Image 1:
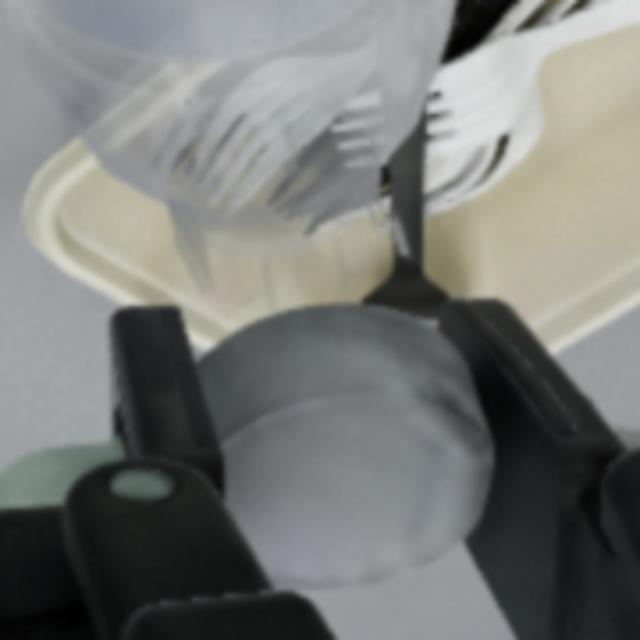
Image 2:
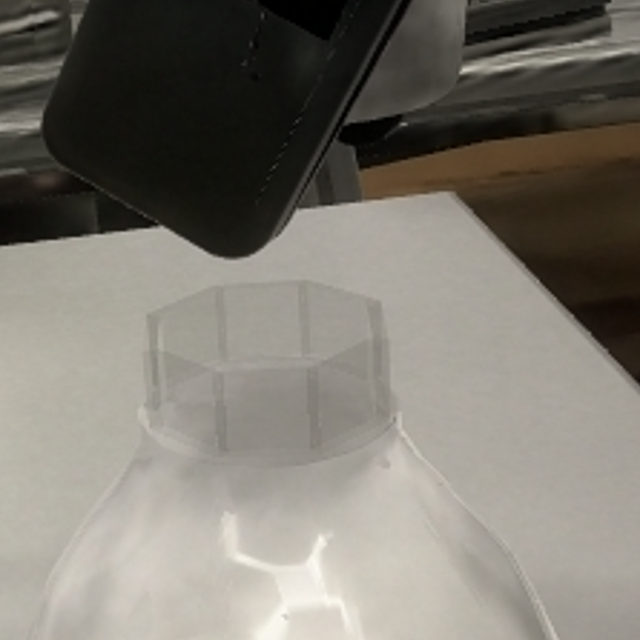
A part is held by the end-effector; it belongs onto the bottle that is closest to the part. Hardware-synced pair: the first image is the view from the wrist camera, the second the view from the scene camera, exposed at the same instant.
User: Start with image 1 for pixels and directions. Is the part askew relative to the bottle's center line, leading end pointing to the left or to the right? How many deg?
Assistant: left, 1 degree
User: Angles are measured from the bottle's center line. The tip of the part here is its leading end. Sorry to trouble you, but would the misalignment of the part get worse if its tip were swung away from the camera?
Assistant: Yes
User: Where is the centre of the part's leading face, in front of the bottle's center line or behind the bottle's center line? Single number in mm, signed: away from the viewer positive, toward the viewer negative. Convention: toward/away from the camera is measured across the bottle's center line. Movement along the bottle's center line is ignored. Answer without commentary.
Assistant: -3.2
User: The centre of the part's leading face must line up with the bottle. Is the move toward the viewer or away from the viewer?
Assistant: away
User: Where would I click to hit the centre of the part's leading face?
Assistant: [320, 403]
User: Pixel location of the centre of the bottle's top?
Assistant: [284, 243]
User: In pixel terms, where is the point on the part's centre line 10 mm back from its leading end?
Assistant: [338, 483]
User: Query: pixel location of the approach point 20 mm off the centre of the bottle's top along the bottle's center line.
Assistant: [313, 388]
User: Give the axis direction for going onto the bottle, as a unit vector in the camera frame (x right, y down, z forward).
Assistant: [-0.04, -0.69, 0.72]
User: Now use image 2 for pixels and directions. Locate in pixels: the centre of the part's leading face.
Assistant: [285, 79]
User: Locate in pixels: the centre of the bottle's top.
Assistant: [262, 325]
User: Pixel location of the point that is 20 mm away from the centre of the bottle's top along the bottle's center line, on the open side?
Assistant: [251, 126]
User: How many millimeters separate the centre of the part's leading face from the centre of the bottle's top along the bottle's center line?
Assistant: 24.4 mm
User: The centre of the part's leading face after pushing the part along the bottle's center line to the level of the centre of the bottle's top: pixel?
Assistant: [296, 327]
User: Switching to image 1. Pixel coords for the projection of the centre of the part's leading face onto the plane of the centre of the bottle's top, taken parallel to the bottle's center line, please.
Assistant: [283, 223]
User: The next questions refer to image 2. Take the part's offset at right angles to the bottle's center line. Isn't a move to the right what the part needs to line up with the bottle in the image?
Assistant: No
